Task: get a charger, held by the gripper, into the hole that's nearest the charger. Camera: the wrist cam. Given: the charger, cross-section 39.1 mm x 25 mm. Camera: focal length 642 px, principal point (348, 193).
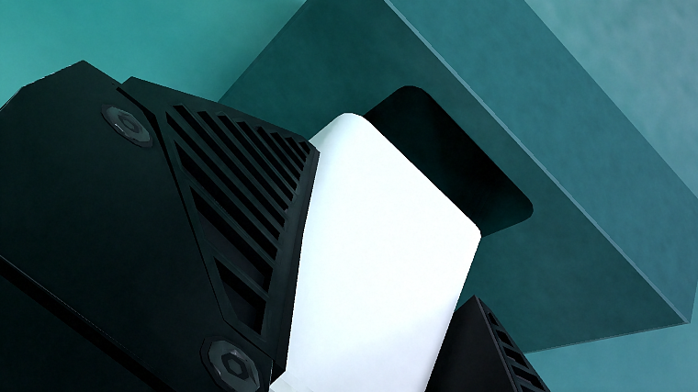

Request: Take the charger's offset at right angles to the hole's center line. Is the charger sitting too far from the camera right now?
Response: No
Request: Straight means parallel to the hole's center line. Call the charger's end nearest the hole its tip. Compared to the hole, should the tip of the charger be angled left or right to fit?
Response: Right.
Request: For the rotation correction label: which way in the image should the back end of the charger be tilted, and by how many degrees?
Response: Left, 3°
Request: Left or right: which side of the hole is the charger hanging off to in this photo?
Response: left
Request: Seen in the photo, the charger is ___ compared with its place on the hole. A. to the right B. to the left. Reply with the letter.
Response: B
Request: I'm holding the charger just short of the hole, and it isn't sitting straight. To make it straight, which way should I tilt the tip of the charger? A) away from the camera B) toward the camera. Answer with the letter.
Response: B
